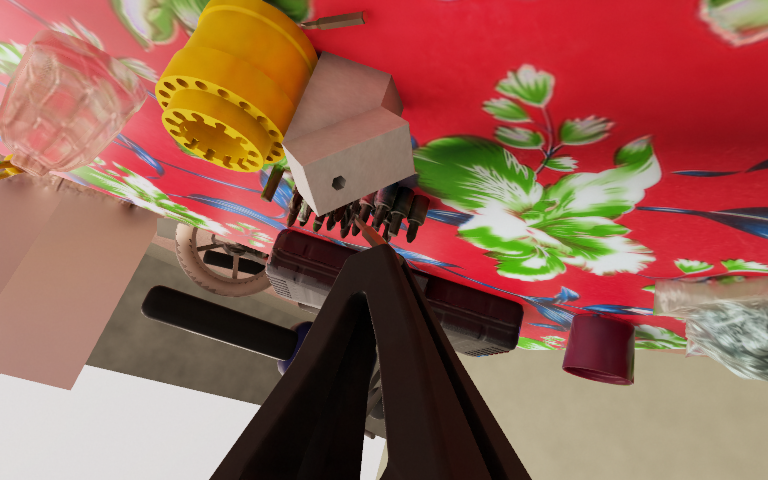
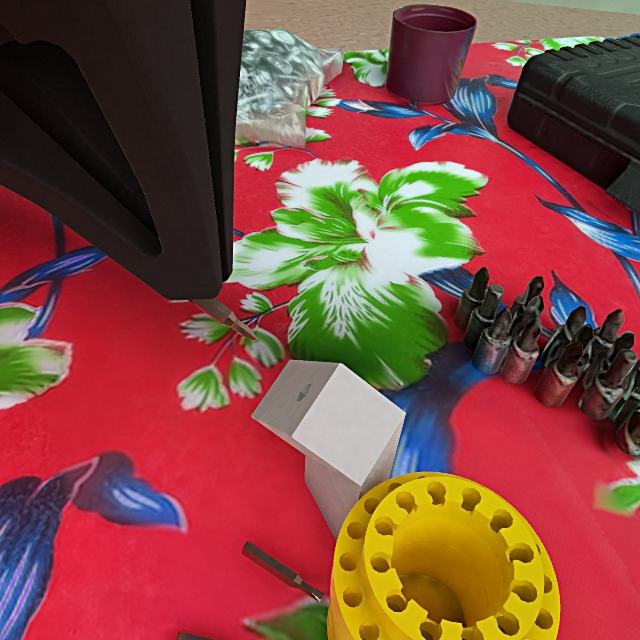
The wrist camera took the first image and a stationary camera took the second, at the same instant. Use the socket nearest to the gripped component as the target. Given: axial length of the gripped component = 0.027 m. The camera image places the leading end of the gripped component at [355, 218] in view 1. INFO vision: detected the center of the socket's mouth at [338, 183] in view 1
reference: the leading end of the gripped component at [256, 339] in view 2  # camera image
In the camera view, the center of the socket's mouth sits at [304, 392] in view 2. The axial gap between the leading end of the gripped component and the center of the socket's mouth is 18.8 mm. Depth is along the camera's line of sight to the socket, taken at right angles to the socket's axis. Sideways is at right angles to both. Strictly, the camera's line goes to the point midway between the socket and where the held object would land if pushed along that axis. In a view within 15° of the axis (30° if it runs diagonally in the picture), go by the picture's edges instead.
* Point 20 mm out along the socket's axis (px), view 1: [364, 208]
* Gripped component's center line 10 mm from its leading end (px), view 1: [369, 233]
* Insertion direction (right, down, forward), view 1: [-0.48, -0.51, 0.72]
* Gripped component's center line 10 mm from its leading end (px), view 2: [223, 315]
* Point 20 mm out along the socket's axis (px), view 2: [242, 346]
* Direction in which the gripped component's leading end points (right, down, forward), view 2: [0.76, 0.59, 0.26]
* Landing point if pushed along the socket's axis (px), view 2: [314, 383]
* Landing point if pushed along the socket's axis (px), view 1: [332, 193]

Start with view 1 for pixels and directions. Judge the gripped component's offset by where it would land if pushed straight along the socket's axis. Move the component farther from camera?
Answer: No

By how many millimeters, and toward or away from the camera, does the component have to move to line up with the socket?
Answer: 2 mm toward the camera.

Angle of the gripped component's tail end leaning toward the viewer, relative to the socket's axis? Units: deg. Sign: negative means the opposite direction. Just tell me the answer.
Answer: 0

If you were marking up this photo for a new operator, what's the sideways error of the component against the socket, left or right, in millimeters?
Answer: Left, 4 mm

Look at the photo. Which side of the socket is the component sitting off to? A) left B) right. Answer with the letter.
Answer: A
